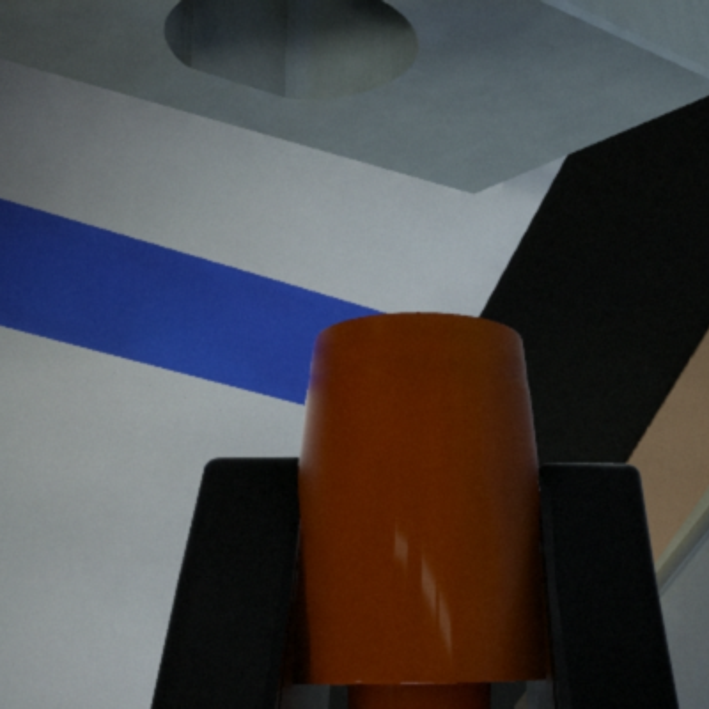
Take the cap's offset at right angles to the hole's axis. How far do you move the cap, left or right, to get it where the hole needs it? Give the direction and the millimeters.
9.1 mm left

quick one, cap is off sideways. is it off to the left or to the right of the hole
to the right

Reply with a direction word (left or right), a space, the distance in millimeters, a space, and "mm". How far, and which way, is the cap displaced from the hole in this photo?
right 9.1 mm

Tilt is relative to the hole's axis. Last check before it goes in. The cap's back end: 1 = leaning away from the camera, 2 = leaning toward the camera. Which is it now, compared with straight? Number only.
2

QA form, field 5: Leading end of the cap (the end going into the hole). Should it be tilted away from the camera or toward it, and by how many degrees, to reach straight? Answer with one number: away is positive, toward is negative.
-3.6°

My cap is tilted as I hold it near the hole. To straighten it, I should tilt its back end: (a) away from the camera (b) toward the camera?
a
